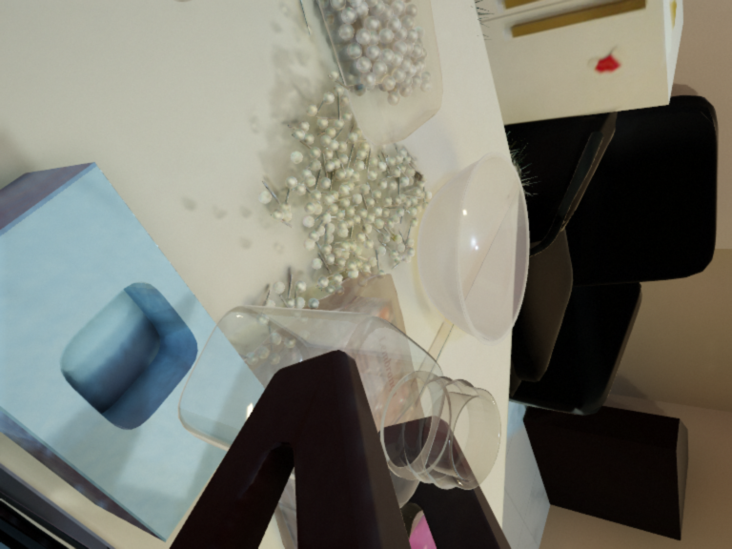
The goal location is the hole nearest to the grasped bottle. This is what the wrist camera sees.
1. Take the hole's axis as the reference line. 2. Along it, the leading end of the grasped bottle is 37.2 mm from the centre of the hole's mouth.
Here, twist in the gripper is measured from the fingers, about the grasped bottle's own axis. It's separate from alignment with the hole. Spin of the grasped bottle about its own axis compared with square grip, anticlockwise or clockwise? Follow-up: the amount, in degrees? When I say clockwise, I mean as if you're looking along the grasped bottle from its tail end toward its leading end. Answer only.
0°
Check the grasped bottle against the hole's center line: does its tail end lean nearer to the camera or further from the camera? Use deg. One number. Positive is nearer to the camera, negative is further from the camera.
9
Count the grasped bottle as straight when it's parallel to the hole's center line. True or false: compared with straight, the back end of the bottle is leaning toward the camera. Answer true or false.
true
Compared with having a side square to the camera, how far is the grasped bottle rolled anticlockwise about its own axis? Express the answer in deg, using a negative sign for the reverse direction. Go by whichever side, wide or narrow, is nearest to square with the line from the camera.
-11
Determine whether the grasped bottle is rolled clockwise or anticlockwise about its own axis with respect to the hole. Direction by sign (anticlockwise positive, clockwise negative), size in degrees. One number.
17
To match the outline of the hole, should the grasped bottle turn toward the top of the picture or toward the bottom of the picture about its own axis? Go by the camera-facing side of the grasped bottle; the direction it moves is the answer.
Up
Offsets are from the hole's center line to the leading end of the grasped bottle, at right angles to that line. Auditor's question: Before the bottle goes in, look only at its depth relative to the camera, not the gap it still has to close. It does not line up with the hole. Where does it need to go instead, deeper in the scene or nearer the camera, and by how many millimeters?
Nearer the camera, 3.4 mm
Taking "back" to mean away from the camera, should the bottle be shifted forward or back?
forward
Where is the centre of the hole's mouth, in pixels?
[136, 355]
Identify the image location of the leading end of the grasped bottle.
[245, 381]
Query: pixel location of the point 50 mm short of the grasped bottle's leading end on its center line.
[426, 426]
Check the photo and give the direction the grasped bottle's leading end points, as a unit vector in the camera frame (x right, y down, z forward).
[-0.72, 0.00, 0.69]
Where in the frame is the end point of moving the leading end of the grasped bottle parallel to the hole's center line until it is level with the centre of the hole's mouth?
[147, 360]
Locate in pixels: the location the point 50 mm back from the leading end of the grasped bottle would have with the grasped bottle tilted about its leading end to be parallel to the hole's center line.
[451, 427]
